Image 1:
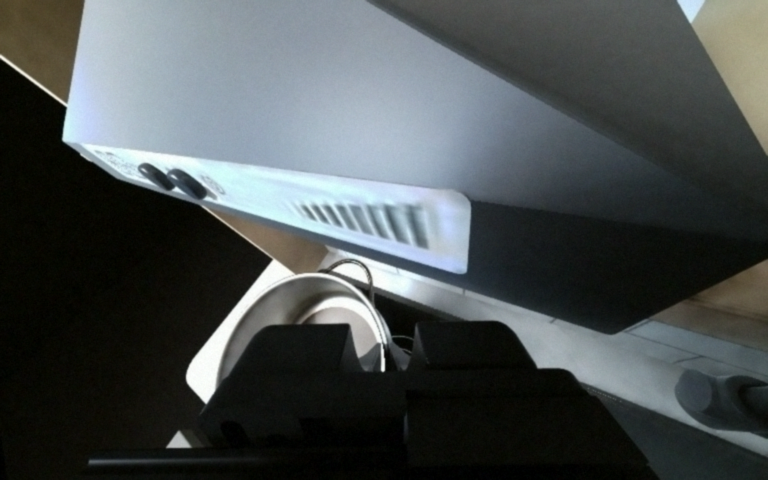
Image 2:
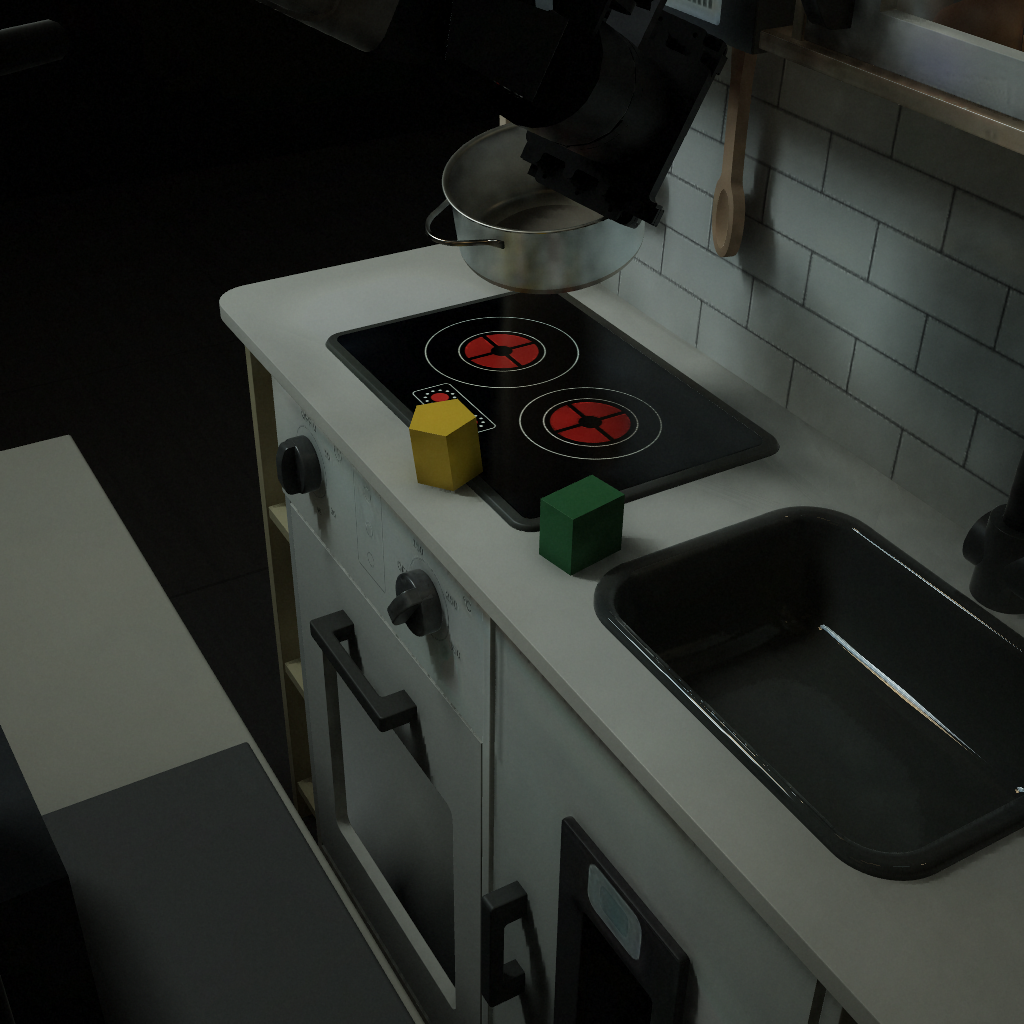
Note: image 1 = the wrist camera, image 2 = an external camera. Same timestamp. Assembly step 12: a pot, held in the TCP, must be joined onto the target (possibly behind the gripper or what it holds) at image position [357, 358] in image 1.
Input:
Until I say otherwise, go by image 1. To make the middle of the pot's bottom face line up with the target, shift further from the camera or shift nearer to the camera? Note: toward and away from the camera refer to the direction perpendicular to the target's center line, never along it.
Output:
Further
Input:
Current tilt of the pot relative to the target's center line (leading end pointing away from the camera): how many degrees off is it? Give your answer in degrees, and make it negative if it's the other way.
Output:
+7
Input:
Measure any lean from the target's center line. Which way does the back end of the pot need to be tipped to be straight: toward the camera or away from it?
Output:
The back end needs to be tipped away from the camera.
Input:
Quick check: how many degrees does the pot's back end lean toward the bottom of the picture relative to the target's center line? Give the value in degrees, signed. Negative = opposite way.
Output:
+12
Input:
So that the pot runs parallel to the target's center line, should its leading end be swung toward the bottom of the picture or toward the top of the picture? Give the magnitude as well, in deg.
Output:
12° down
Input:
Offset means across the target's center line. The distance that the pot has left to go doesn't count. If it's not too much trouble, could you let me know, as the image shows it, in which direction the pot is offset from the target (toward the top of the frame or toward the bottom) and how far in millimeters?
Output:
Toward the bottom of the frame, 9.7 mm
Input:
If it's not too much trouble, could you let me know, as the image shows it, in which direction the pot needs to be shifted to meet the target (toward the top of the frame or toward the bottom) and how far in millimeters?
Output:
Toward the top of the frame, 9.7 mm
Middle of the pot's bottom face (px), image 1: (330,358)
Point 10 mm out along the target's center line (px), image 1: (354,357)
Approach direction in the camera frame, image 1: [0.25, 0.58, 0.77]
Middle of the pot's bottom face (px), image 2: (551,245)
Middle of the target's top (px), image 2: (538,386)
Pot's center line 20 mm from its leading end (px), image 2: (549,217)
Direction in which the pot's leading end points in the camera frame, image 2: [0.09, 0.69, 0.72]
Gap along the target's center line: 110.8 mm
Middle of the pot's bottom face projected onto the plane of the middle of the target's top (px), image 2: (546,404)
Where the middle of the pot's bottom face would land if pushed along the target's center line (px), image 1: (370,374)
